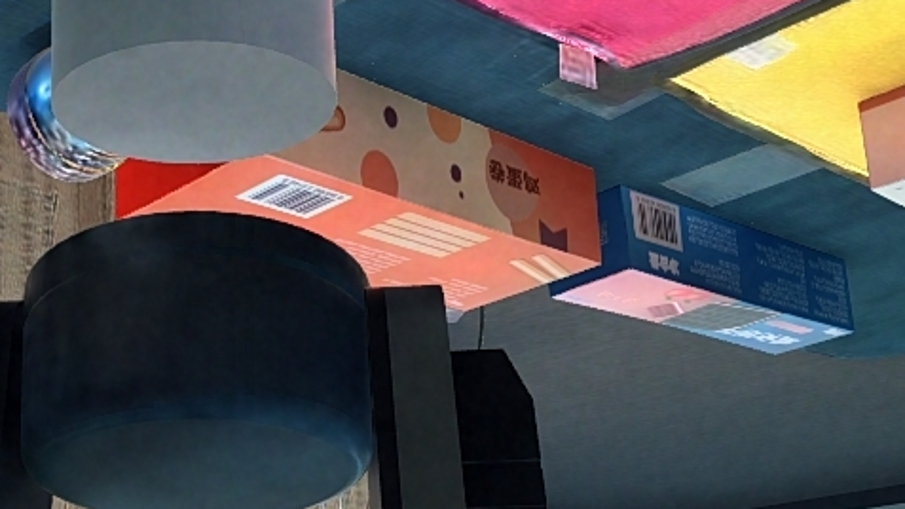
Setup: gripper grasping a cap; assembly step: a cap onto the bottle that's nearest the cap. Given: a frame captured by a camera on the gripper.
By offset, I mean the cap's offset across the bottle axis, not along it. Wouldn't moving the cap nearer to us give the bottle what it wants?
Yes
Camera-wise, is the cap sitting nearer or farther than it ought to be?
farther
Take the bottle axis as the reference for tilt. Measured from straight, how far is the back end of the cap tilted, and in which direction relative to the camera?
9°, toward the camera
